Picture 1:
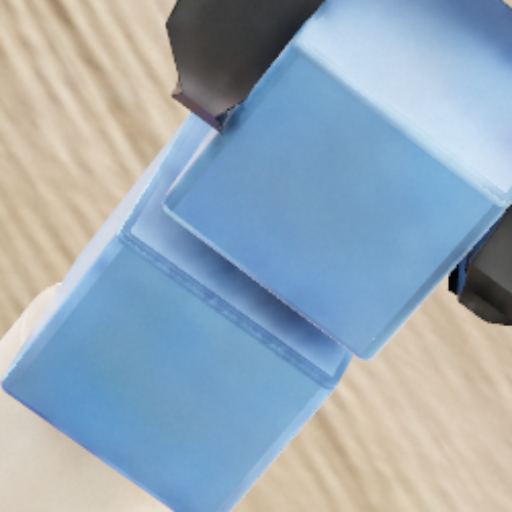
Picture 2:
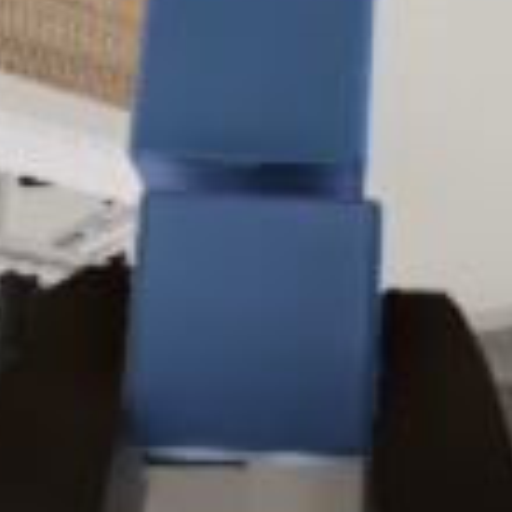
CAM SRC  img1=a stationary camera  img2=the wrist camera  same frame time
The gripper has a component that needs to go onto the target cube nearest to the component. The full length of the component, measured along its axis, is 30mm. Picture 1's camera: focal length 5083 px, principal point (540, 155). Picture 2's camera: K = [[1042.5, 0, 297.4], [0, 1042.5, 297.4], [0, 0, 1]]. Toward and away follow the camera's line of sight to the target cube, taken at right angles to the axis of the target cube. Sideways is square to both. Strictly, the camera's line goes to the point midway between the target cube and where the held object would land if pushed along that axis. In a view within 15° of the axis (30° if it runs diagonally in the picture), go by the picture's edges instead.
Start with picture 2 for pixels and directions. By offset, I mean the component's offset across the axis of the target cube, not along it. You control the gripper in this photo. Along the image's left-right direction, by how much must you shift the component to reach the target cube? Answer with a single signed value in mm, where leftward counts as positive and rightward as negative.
+1.8 mm

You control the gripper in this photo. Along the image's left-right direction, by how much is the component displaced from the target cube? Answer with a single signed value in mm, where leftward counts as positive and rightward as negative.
-1.8 mm

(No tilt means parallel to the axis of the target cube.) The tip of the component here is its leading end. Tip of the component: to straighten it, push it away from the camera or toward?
Away

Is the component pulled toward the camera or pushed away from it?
pulled
